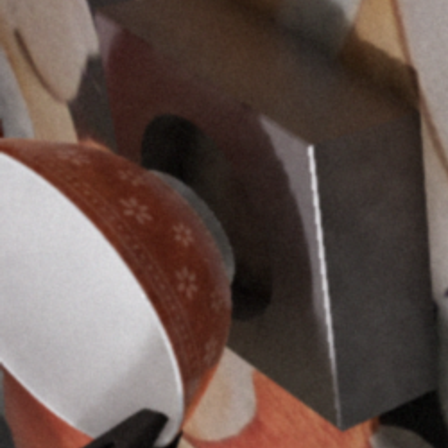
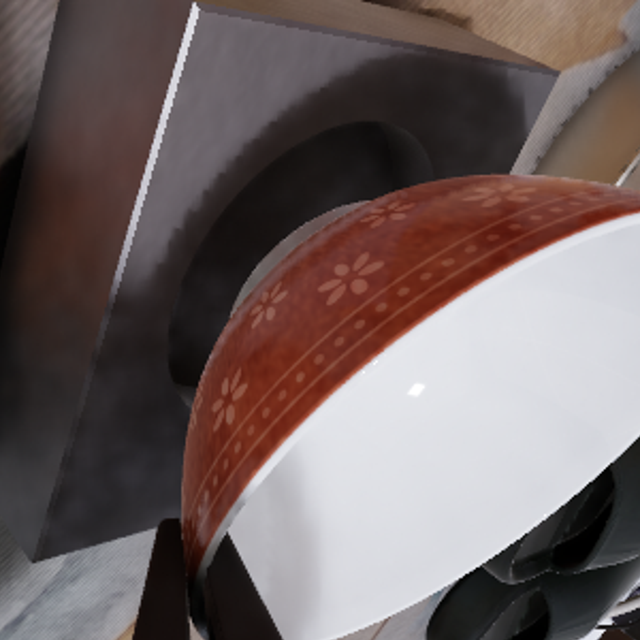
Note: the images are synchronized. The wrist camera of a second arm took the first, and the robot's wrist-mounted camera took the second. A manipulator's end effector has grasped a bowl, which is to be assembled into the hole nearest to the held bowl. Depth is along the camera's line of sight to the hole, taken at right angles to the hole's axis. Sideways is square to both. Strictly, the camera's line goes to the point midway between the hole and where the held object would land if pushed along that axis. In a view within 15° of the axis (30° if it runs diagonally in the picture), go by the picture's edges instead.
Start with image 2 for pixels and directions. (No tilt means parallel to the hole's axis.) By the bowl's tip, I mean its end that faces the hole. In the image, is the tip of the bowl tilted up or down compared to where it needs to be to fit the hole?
up
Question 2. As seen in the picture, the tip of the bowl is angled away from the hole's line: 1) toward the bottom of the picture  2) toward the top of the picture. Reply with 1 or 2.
2
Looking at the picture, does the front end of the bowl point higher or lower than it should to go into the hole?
higher
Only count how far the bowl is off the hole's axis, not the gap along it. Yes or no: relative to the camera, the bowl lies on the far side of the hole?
No
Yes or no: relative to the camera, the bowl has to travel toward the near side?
No
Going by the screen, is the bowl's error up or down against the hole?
The error is up on the screen.
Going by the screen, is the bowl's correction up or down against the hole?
The correction is down on the screen.
